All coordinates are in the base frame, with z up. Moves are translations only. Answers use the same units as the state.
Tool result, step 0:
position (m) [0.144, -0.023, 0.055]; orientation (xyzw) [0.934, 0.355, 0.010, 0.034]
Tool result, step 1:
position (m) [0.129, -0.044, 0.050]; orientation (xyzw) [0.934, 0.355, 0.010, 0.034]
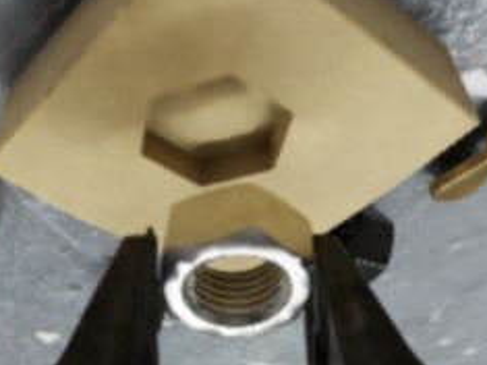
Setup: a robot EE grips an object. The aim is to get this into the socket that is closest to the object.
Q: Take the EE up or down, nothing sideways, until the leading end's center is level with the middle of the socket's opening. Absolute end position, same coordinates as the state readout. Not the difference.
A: [0.129, -0.044, 0.030]

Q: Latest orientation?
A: [0.934, 0.355, 0.010, 0.034]

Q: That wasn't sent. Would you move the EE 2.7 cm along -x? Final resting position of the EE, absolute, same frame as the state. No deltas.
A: [0.102, -0.044, 0.050]

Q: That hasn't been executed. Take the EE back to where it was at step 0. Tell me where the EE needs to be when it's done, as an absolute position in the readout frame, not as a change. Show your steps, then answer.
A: Now at [0.129, -0.044, 0.050]
Move by [0.015, 0.021, 0.005]
x: 0.129 + 0.015 = 0.144
y: -0.044 + 0.021 = -0.023
z: 0.050 + 0.005 = 0.055
So: [0.144, -0.023, 0.055]
